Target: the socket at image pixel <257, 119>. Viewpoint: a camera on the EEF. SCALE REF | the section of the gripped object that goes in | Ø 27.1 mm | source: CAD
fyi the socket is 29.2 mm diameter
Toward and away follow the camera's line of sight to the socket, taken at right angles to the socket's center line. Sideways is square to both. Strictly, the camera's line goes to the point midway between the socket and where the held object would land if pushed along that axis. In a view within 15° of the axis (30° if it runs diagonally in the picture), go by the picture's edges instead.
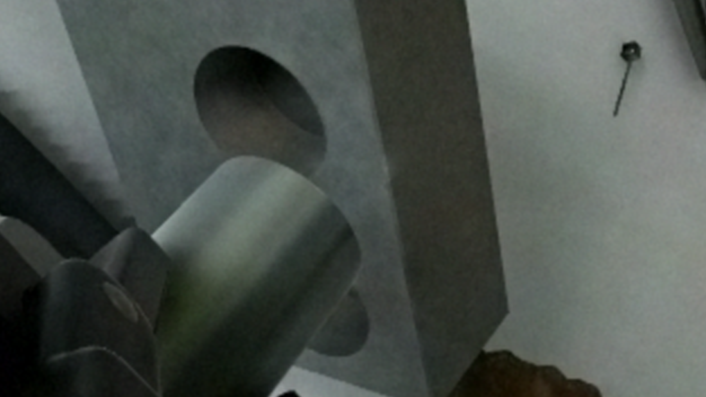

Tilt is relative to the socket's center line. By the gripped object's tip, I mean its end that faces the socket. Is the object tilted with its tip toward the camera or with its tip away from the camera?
It's tilted 5° with its tip toward the camera.

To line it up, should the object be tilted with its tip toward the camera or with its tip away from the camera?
Tilt it 5° with its tip away from the camera.

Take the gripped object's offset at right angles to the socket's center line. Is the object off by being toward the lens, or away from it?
Toward the lens, 18.3 mm.

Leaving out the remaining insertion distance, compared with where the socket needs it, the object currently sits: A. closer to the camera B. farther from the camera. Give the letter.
A

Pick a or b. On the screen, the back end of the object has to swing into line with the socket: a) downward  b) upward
b

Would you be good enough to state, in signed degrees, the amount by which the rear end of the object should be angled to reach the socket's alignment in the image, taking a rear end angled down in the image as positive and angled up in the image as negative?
-4°

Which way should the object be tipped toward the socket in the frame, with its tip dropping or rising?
dropping

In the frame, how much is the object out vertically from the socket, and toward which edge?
15.9 mm, toward the bottom edge

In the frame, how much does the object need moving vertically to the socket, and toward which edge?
15.9 mm, toward the top edge
